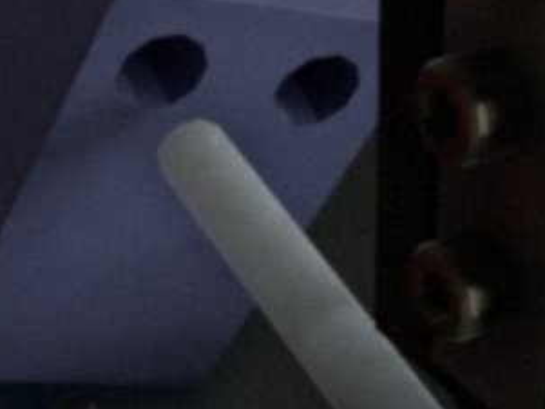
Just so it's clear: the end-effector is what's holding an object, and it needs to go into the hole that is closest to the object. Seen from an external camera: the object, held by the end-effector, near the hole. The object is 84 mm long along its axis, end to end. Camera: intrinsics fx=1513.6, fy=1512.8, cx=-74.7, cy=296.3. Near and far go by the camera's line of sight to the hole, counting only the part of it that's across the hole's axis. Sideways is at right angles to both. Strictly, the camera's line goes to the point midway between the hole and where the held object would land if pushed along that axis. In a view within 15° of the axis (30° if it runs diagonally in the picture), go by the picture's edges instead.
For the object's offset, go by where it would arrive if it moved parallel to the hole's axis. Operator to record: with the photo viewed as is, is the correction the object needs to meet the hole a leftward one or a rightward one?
Rightward
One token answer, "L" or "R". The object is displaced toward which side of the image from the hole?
L
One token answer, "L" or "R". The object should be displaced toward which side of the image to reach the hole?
R
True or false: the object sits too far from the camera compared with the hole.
True
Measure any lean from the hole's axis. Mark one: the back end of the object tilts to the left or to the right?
right
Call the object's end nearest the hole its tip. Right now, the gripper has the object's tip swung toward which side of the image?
Left
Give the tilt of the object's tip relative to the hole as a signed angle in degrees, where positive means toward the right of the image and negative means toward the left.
-8°
